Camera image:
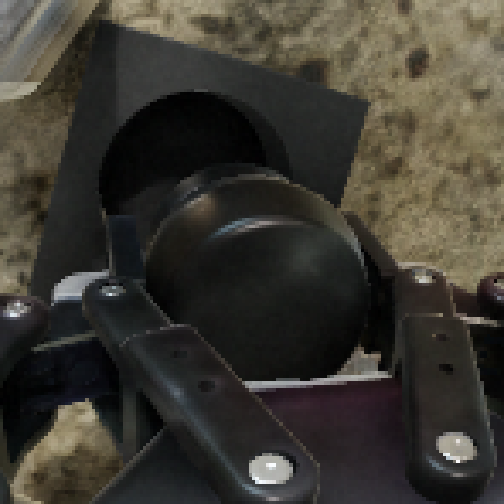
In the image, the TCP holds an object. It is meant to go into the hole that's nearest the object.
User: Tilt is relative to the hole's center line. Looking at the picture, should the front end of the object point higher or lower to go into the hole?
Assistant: lower

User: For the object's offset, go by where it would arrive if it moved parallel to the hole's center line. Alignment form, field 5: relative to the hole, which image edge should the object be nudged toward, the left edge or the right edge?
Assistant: Left edge

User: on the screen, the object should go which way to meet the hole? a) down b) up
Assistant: b

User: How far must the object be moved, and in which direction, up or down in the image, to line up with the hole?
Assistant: 15.2 mm up

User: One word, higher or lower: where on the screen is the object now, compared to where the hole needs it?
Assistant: lower

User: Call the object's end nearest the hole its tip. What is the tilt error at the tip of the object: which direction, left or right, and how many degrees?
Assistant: Right, 2°
